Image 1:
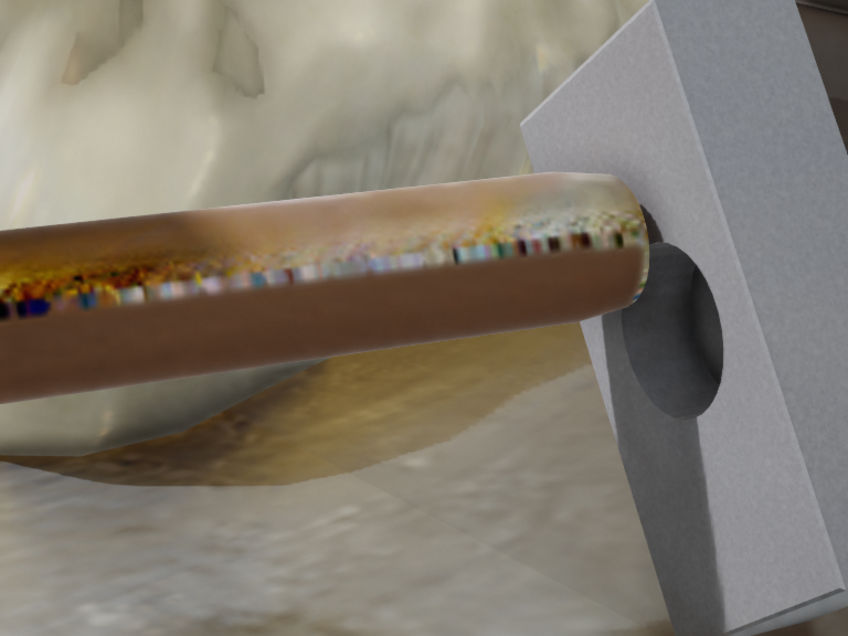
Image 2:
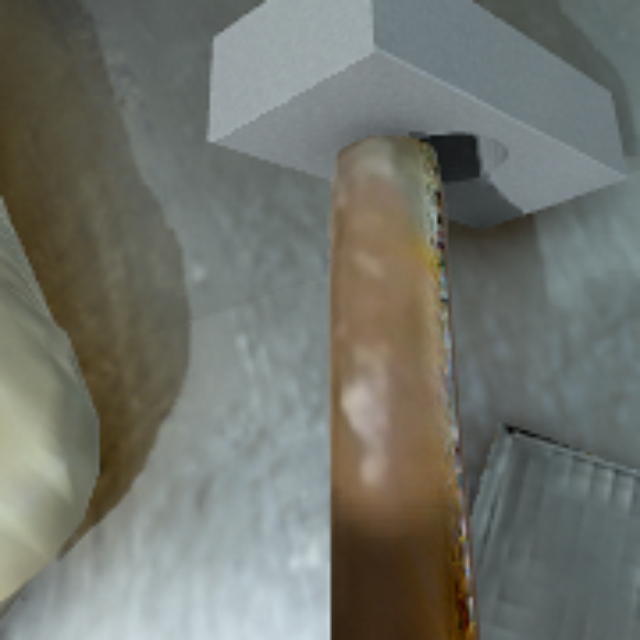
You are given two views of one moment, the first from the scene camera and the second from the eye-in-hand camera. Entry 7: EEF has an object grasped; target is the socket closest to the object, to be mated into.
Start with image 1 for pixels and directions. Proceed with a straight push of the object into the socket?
No. Move the object 17.5 mm toward the bottom of the picture and 8.9 mm to the near side. Then guide it straight in.
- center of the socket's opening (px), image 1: [670, 332]
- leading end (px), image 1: [620, 242]
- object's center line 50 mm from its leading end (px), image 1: [372, 274]
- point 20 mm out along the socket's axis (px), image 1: [573, 350]
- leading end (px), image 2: [385, 151]
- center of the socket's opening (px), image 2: [447, 160]
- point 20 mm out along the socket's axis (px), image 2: [454, 232]
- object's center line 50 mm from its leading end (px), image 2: [396, 356]
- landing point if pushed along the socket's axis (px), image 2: [385, 146]
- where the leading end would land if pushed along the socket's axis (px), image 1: [628, 240]
